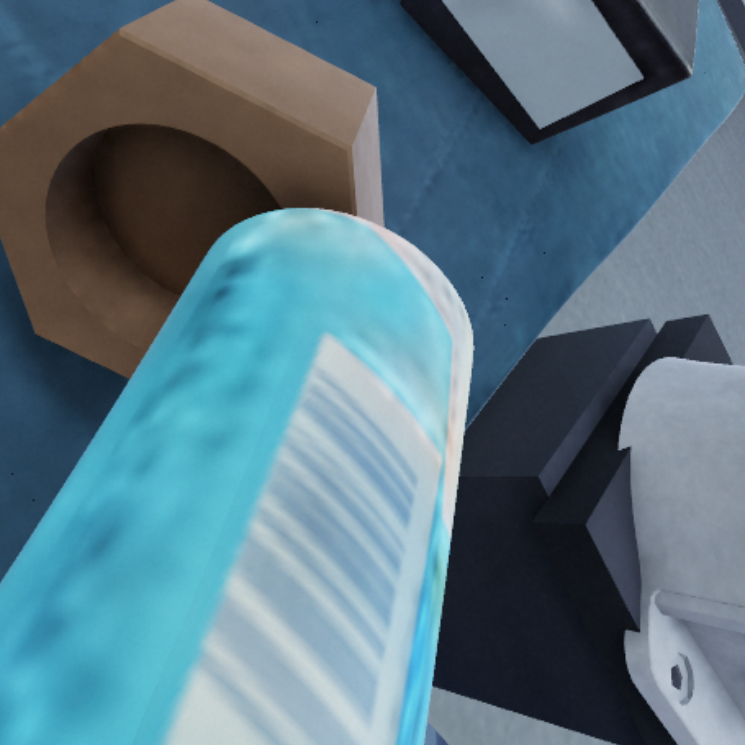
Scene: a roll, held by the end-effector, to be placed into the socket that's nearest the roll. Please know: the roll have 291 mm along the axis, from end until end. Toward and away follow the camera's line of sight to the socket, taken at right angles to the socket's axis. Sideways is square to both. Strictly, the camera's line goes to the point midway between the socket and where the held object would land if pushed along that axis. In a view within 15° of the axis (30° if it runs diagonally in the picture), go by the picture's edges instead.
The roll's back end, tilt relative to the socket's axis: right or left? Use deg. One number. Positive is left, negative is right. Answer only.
1
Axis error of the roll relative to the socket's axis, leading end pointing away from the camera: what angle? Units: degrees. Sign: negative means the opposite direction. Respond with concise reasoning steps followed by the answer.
Leading end at (335, 320)
30 mm back along its center line: (276, 478)
If it were straight, that would be at (292, 463)
The difference has a component of 22.6 px farther from the camera
At about 5.46 px/mm, that's 22.6 / 5.46 = 4.1 mm
Its back end leans asin(4.1 / 30) = 8° that way, so its leading end points closer to the camera
Answer: -8
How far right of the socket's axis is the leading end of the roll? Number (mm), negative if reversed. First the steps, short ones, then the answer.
Leading end at (335, 320), socket at (170, 254)
Gap along the axis ≈ 10.5 mm
Pushed straight in, it lands at (345, 284)
Its miss has a component of 169.5 px right
Scale that way ≈ 5.62 px/mm
Offset = 169.5 / 5.62 = 30.2 mm
Answer: 30.2
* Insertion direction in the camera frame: [0.20, -0.49, 0.85]
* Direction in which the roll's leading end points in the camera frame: [0.27, -0.58, 0.77]
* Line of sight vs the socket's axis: 39°
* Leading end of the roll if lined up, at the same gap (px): (146, 286)
